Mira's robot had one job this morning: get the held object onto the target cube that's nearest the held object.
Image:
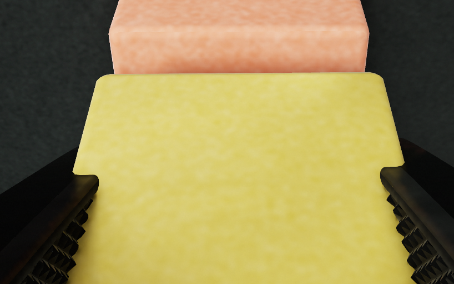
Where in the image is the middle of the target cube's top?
[238, 133]
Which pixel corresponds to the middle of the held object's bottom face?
[240, 166]
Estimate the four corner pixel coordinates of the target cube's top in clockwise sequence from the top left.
[105, 30], [371, 31], [348, 218], [132, 215]
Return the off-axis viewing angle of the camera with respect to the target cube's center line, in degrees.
40°
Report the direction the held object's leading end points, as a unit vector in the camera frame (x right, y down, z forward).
[0.02, -0.63, 0.78]
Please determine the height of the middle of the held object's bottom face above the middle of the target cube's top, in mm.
6.6 mm
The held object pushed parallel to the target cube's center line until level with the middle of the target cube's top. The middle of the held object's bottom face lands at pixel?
[241, 134]
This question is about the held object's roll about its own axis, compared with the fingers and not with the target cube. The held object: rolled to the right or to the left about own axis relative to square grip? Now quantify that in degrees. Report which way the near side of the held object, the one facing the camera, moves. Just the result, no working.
right, 1°
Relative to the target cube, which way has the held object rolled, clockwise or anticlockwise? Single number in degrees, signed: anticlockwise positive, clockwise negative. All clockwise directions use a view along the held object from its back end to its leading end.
0
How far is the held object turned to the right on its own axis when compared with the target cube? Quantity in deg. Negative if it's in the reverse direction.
0
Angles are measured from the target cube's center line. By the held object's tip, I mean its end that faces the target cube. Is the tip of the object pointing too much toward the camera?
Yes
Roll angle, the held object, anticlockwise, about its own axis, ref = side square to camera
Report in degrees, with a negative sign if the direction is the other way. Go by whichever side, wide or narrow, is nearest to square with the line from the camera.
1
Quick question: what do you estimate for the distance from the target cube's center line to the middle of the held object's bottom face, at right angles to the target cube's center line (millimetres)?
0.5 mm
